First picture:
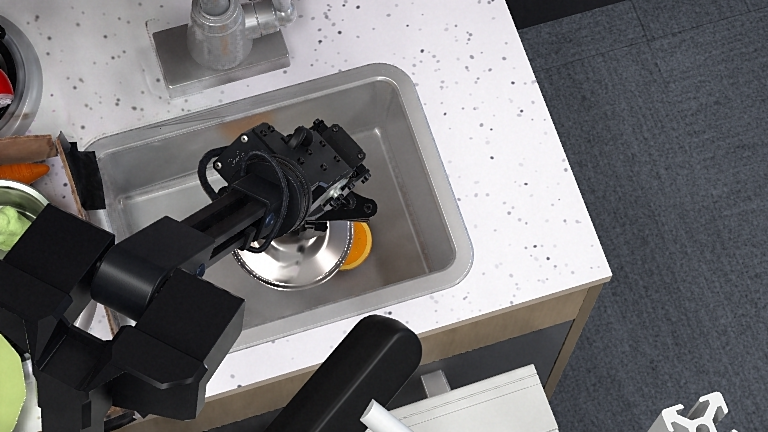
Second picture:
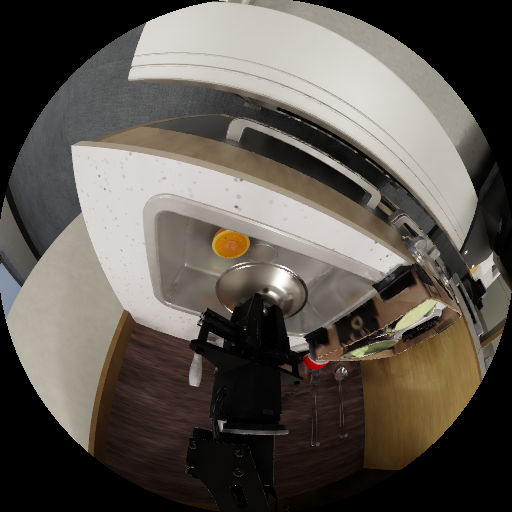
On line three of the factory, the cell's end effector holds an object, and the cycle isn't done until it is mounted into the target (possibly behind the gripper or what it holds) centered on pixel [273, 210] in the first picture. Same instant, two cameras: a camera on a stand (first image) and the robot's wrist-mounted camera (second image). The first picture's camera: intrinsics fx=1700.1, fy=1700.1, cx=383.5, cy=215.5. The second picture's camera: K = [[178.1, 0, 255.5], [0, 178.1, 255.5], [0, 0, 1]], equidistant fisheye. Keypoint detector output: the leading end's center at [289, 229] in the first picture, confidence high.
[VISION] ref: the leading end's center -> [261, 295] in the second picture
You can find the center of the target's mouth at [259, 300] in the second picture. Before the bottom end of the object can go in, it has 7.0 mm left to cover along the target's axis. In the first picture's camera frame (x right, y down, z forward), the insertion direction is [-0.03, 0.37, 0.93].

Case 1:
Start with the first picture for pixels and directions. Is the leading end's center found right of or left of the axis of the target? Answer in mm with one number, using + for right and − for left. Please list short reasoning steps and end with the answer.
Leading end at [289, 229], target at [273, 210]
Gap along the axis ≈ 7.0 mm
Pushed straight in, it lands at [289, 232]
Its miss has a component of 14.6 px right
Scale that way ≈ 1.46 px/mm
Offset = 14.6 / 1.46 = 10.0 mm
Answer: 10.0
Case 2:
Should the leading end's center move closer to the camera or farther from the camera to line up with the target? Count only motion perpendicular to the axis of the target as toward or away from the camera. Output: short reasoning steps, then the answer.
The first picture: leading end at [289, 229], target at [273, 210]
The second picture: leading end at [261, 295], target at [259, 300]
Let g be the gap along the axis, d the offset away from the first picture's camera, and s the offset to the right in the first picture
s ≈ 10.0 mm
In the first picture it looks -13.6 mm out along the axis: 0.37 g + 0.93 d - 0.01 s = -13.6
In the second picture it looks -4.1 mm out along the axis: 0.86 g + 0.43 d - 0.28 s = -4.1
Solving: g = 7.2 mm, d = -17.4 mm
Answer: Farther
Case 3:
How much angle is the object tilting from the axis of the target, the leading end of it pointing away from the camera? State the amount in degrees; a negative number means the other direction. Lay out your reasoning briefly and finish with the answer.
If it were straight, the object would be seen about 21° from end-on
It's seen about 17° from end-on
Its back end leans 21 - 17 = 4° closer to the camera, so its leading end points farther from the camera
Answer: 4
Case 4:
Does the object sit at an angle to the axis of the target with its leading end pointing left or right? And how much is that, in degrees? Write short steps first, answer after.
Leading end at [289, 229]
10 mm back along its center line: [291, 225]
If it were straight, that would be at [289, 223]
The difference has a component of 1.7 px right
At about 1.48 px/mm, that's 1.7 / 1.48 = 1.1 mm
Its back end leans asin(1.1 / 10) = 6° that way, so its leading end points left
Answer: 6° left
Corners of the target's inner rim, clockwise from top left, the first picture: [89, 156], [392, 72], [461, 265], [146, 358]
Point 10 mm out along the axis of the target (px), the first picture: [273, 205]
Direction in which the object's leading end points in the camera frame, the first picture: [-0.15, 0.29, 0.94]
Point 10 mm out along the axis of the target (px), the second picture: [259, 308]
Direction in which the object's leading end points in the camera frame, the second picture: [0.11, -0.60, 0.79]
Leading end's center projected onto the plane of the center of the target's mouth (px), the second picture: [261, 289]
